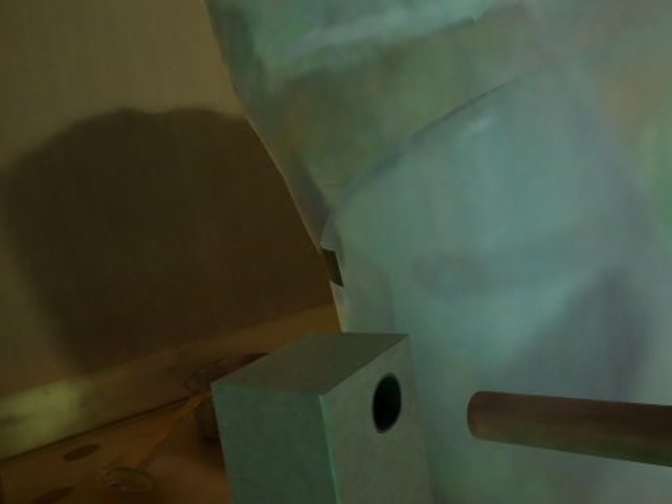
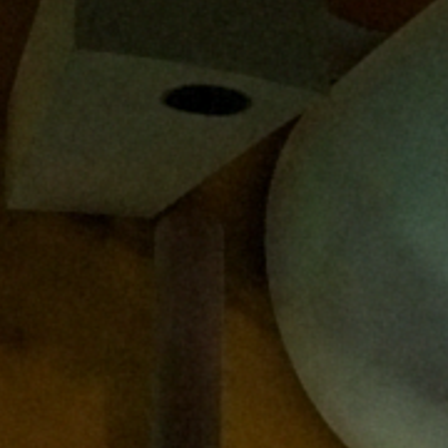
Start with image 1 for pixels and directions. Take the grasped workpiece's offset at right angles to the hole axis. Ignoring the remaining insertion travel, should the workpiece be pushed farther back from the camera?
Yes.
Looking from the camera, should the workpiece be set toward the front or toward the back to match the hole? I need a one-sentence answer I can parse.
It should be set toward the back.
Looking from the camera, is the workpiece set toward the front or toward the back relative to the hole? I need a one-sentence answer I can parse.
It is set toward the front.
